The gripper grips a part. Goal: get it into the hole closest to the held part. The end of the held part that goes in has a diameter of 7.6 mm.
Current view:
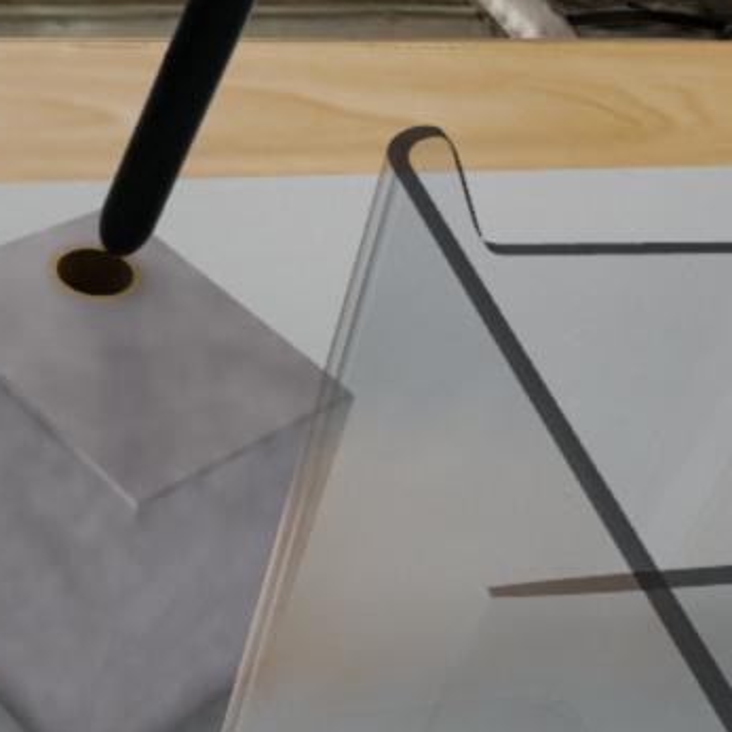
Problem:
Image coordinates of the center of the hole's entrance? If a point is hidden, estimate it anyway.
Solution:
[95, 271]
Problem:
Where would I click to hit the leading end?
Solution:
[113, 252]
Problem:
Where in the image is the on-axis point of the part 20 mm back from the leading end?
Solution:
[166, 130]
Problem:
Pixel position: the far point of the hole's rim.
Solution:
[99, 249]
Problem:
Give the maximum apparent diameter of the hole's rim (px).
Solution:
78
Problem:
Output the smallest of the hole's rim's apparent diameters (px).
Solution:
46
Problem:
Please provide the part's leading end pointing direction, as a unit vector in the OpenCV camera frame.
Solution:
[-0.34, 0.73, 0.59]
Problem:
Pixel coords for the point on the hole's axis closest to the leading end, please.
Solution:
[98, 252]
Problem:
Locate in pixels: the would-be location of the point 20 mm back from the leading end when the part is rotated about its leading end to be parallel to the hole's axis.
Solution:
[135, 124]
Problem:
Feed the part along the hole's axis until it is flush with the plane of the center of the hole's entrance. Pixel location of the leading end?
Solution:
[110, 272]
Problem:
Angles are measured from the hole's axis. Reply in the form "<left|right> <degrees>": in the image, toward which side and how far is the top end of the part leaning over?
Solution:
right 11
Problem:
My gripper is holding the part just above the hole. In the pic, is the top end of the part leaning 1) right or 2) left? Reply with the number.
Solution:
1
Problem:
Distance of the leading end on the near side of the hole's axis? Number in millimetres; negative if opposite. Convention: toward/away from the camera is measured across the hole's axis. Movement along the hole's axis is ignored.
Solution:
-1
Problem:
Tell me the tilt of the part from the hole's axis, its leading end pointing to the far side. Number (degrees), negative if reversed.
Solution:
-2
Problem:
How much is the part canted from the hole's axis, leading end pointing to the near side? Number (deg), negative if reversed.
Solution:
2
